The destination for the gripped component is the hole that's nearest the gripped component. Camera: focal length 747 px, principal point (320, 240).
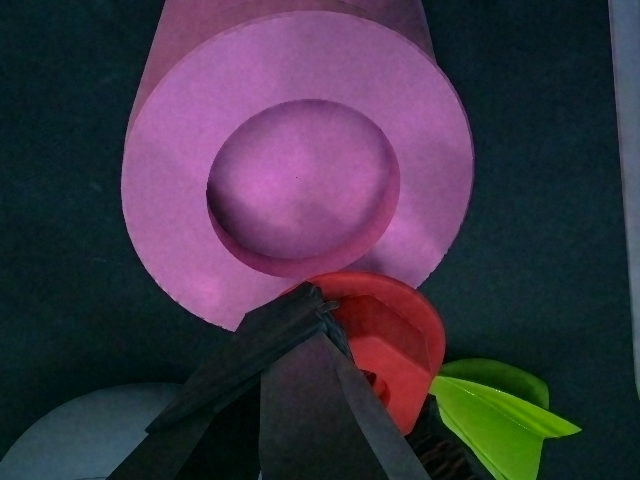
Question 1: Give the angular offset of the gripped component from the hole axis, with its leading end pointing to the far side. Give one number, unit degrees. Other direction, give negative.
-1.4

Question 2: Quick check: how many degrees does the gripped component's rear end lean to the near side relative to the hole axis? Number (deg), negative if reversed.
-1.4

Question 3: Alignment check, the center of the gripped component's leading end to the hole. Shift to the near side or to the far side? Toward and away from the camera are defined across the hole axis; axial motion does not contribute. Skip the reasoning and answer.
near side

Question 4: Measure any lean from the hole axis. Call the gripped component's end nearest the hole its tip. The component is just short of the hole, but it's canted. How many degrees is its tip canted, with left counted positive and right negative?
-10.6°

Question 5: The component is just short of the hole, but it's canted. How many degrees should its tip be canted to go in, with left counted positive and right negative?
+10.6°
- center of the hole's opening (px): (305, 194)
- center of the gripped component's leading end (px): (348, 346)
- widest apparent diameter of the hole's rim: 197 px
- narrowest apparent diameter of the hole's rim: 175 px
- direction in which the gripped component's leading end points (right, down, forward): [-0.02, -0.55, 0.84]

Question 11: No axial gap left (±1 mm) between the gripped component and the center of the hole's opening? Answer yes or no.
no
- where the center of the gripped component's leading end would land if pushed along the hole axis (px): (331, 301)
